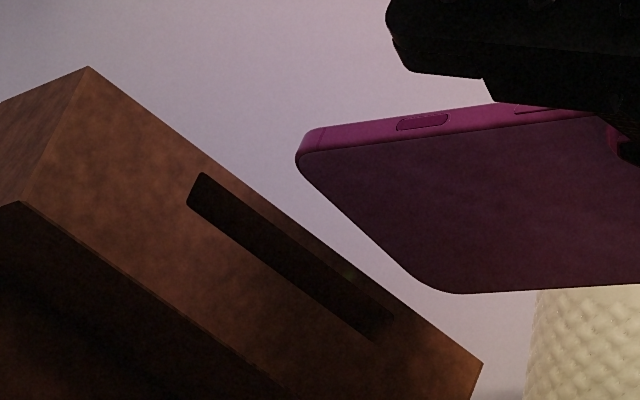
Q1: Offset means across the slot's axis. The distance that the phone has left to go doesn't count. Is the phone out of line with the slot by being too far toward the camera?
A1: No
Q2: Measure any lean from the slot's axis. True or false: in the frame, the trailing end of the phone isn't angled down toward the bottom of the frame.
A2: False
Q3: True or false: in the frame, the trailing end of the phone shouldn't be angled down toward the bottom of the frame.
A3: True
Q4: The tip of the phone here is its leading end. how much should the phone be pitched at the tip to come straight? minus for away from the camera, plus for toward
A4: -6°
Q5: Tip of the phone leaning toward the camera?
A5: Yes
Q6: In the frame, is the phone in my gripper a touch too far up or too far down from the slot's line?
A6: up
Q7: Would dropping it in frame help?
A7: Yes
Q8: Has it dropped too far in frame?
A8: No
